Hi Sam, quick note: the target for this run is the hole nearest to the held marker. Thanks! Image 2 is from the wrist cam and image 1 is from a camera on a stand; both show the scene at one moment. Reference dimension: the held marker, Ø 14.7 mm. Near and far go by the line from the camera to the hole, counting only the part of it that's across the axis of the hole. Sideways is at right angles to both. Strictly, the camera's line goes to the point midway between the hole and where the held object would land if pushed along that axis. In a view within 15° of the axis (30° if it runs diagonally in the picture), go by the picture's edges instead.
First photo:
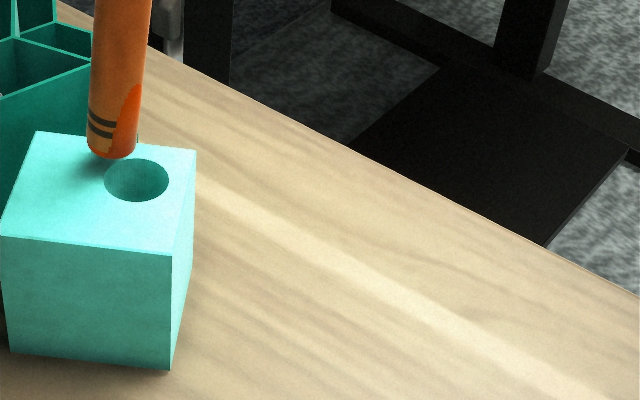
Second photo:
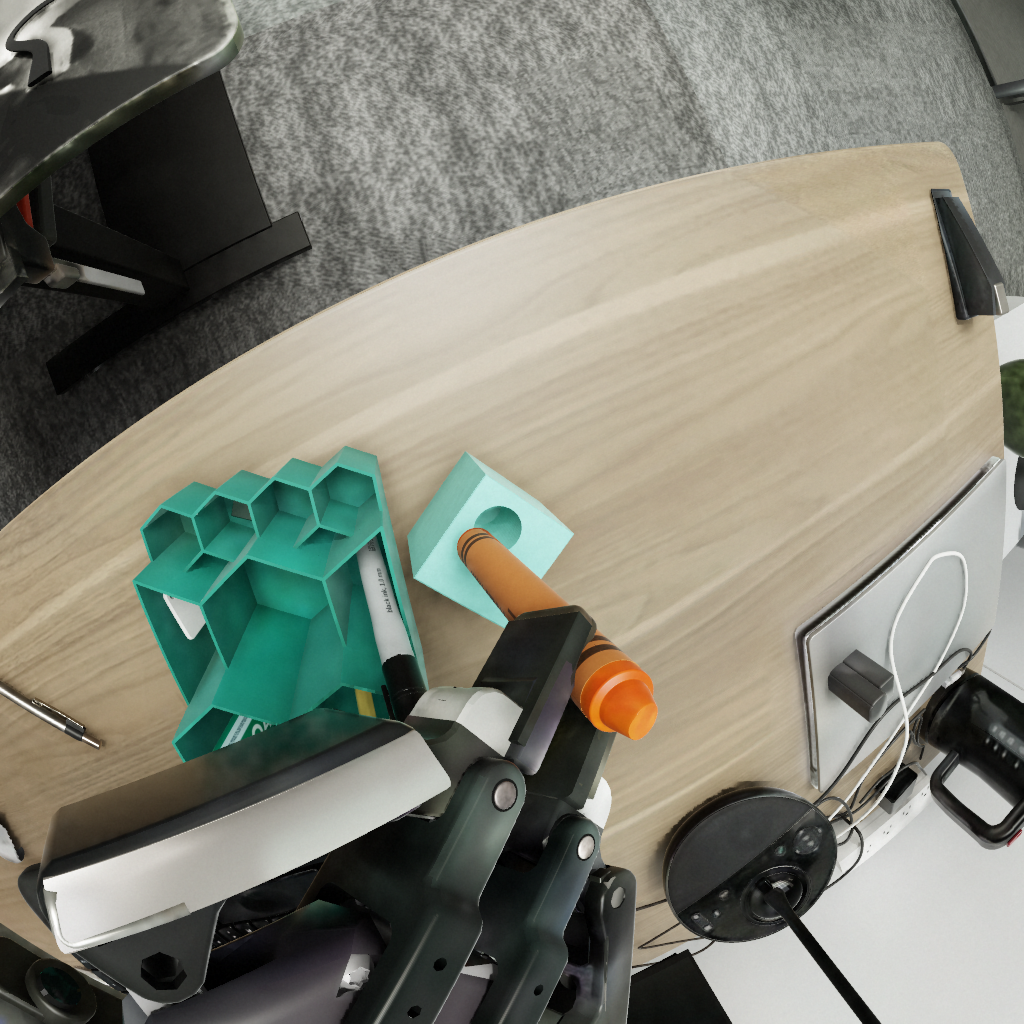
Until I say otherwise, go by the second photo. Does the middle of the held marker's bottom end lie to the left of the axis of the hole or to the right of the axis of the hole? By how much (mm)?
left, 10.4 mm
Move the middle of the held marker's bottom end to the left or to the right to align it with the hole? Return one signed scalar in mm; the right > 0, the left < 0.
+10.4
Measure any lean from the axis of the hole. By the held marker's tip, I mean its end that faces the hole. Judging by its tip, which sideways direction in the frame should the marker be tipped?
Right
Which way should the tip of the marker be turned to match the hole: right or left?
Right
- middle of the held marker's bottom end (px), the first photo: [111, 142]
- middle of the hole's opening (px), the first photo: [136, 179]
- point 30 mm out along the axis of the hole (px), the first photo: [135, 99]
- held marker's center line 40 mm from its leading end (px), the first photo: [120, 36]
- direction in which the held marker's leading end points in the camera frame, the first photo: [-0.20, 0.68, 0.71]
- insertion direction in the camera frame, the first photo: [-0.10, 0.72, 0.68]
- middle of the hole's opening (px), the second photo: [497, 529]
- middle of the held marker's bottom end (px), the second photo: [475, 545]
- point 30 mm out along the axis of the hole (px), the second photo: [516, 557]
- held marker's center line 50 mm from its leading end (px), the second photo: [520, 594]
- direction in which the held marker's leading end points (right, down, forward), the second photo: [-0.32, -0.22, 0.92]
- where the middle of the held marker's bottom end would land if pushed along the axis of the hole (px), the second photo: [472, 539]
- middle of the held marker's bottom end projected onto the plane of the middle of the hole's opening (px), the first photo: [112, 162]
